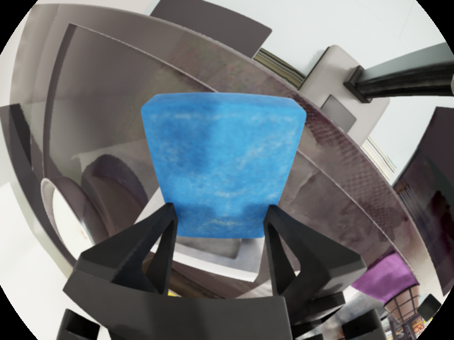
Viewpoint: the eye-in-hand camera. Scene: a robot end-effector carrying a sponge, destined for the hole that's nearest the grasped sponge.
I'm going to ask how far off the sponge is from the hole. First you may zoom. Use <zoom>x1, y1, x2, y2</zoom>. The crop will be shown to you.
<zoom>110, 60, 350, 300</zoom>
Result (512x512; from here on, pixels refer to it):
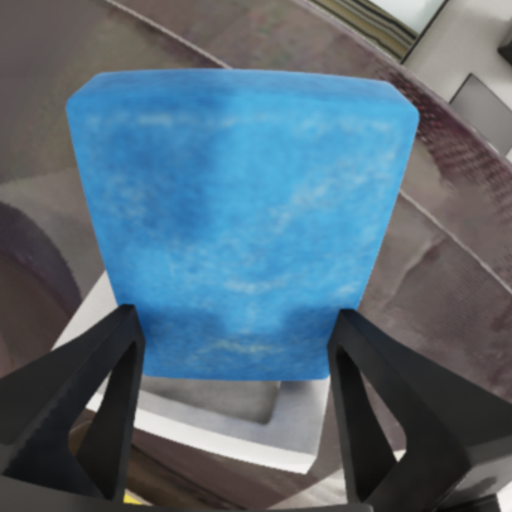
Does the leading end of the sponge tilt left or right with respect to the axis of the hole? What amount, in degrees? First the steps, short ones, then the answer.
Leading end at [235, 359]
50 mm back along its center line: [237, 274]
If it were straight, that would be at [234, 274]
The difference has a component of 3.2 px right
At about 3.34 px/mm, that's 3.2 / 3.34 = 1.0 mm
Its back end leans asin(1.0 / 50) = 1° that way, so its leading end points left
Answer: left, 1°
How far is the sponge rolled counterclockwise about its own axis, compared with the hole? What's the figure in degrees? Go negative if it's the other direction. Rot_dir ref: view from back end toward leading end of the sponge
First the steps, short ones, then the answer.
Across its leading end, its midline runs from [146, 355] to [324, 359]
Matched to the hole, that would run from [152, 336] to [324, 379]
So it's rolled about 15° counterclockwise
Answer: 15
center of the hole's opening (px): [184, 374]
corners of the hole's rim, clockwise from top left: [116, 326], [283, 370], [269, 426], [90, 371]
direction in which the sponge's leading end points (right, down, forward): [-0.04, 0.76, 0.65]
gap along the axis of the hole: 7.5 mm
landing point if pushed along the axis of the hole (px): [235, 368]
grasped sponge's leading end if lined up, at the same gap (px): [182, 365]
